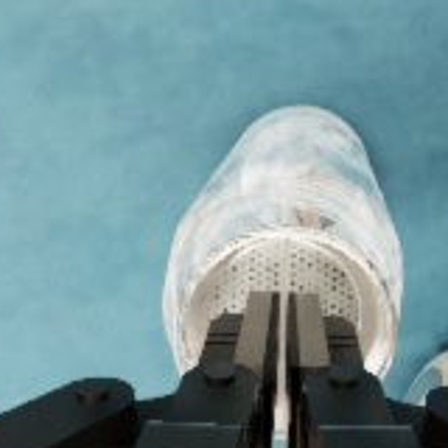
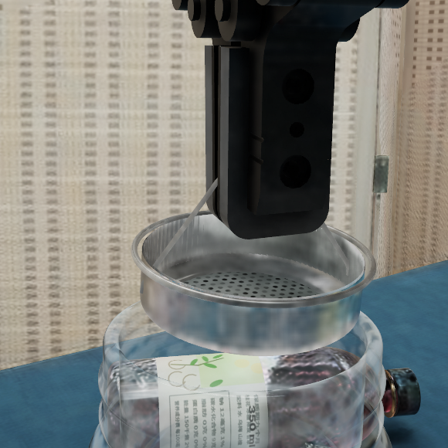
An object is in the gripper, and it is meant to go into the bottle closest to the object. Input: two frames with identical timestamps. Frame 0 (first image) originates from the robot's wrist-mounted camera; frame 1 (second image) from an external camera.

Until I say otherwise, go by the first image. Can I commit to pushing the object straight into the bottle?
Not yet. Tilt the object's rear end 5 degrees to the left and 2 degrees further from the camera, pivoting on its leading end. Then push it straight in.

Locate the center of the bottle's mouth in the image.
(281, 311)

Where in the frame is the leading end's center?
(283, 314)

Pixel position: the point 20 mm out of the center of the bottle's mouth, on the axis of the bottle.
(276, 344)

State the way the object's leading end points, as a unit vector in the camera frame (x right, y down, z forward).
[-0.10, -0.19, 0.98]

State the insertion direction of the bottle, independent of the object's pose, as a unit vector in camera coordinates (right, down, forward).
[0.00, -0.22, 0.98]

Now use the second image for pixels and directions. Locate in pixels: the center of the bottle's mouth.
(243, 327)

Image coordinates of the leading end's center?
(249, 307)

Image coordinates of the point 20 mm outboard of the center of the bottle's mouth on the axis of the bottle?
(245, 237)

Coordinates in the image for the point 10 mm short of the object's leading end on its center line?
(253, 264)

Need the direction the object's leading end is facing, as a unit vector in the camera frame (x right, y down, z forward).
[-0.08, 0.97, 0.23]

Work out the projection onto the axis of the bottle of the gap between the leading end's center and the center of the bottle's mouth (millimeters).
5 mm

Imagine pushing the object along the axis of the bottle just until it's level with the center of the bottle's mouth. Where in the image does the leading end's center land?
(249, 327)

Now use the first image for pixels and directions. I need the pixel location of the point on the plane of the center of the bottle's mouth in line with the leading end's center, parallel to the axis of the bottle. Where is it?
(284, 307)

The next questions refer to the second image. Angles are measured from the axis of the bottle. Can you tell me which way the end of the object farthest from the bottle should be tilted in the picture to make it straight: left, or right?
Left

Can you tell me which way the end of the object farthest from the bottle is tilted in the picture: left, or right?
Right
